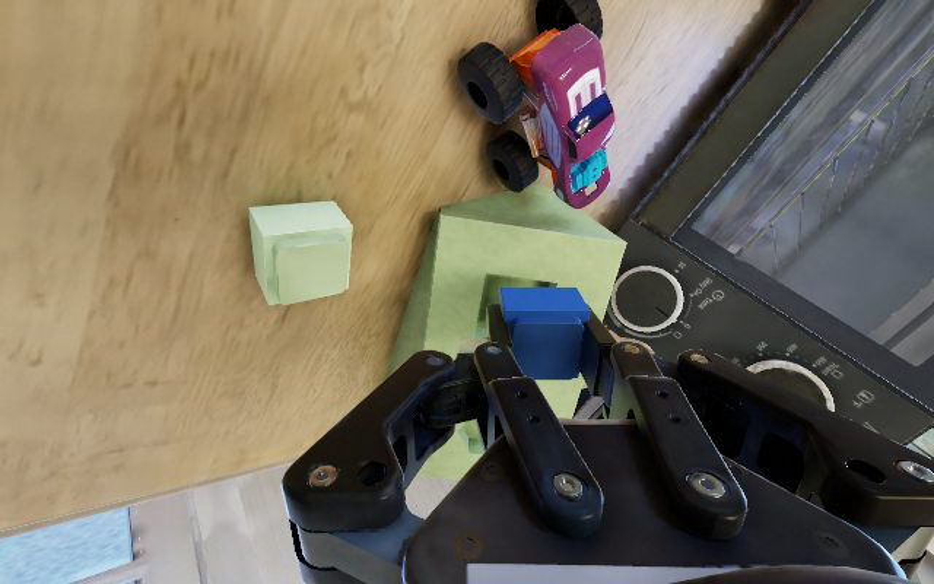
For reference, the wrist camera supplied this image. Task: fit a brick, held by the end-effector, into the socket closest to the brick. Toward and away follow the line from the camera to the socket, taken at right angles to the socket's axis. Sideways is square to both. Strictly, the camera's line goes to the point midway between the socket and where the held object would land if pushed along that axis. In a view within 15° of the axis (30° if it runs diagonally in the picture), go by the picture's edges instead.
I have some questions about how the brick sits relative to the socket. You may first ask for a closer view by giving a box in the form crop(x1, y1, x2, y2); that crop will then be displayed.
crop(430, 200, 620, 390)
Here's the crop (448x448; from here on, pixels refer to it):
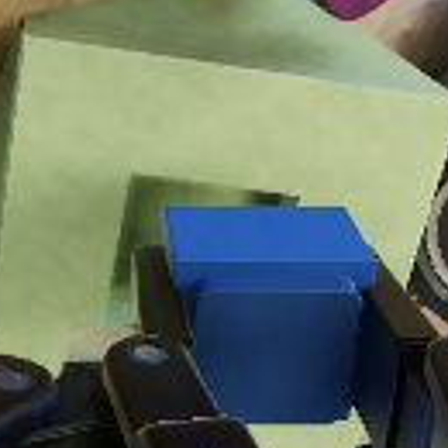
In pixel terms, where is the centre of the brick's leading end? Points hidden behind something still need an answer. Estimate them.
[247, 284]
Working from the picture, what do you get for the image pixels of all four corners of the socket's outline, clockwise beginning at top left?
[130, 172], [300, 196], [262, 345], [103, 325]
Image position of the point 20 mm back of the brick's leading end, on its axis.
[267, 347]
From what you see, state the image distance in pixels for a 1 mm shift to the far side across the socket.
4.2
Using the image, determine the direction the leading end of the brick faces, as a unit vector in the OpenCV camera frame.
[-0.01, -0.46, 0.89]
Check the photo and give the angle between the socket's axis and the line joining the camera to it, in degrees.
26 degrees
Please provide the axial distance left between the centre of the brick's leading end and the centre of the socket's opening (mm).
26 mm
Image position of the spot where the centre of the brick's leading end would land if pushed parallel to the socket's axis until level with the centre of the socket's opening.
[225, 229]
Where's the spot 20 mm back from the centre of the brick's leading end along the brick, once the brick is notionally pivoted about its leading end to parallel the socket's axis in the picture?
[268, 338]
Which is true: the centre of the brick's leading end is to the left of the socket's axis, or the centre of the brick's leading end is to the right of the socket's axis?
Right
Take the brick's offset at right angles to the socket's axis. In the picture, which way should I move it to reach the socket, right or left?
left
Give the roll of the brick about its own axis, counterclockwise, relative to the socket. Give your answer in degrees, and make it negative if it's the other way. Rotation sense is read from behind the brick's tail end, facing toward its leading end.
+8
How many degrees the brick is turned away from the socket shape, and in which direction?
8° counterclockwise
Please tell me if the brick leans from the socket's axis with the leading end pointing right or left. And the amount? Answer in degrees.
Right, 2 degrees
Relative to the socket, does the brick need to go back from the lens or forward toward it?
Back from the lens, 5 mm.
